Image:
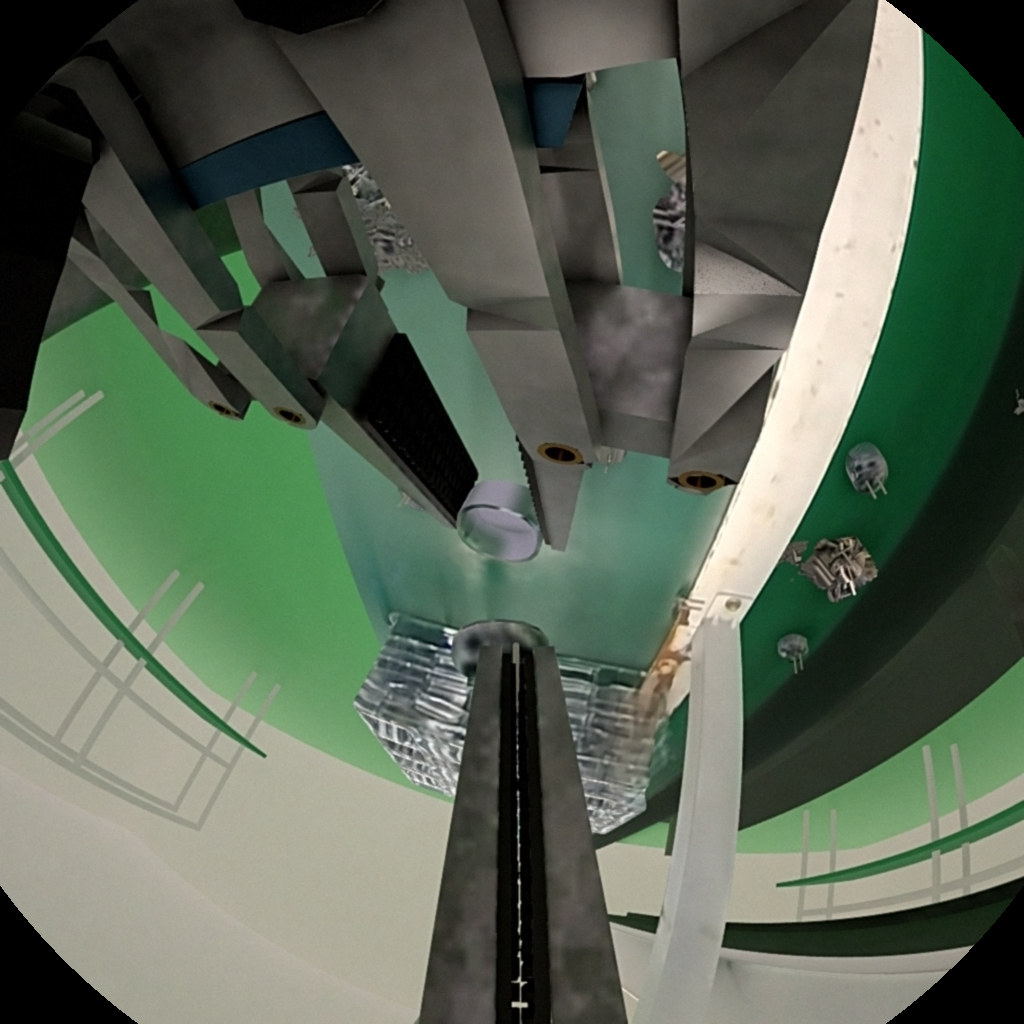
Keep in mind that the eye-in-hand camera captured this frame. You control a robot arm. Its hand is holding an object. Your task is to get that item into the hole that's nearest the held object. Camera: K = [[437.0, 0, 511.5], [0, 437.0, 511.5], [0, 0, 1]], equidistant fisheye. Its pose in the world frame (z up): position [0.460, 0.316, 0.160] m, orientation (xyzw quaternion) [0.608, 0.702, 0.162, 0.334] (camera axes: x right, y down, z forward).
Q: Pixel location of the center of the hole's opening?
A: (498, 534)
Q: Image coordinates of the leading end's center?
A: (500, 651)
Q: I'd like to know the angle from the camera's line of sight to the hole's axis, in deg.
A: 47
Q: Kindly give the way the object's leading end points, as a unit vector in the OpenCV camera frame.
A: [0.00, -0.38, 0.93]
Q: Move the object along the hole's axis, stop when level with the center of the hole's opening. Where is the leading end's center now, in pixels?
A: (538, 543)
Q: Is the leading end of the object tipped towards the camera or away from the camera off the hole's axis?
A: Away
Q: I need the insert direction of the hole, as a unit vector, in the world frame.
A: [0.00, 0.00, -1.00]
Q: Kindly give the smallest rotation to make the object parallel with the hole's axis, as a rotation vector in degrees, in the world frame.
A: [15, 20, 0]
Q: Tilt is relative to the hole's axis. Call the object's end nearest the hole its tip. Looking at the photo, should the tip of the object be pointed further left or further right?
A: It should be pointed further right.
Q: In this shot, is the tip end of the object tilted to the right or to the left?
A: It's tilted to the left.
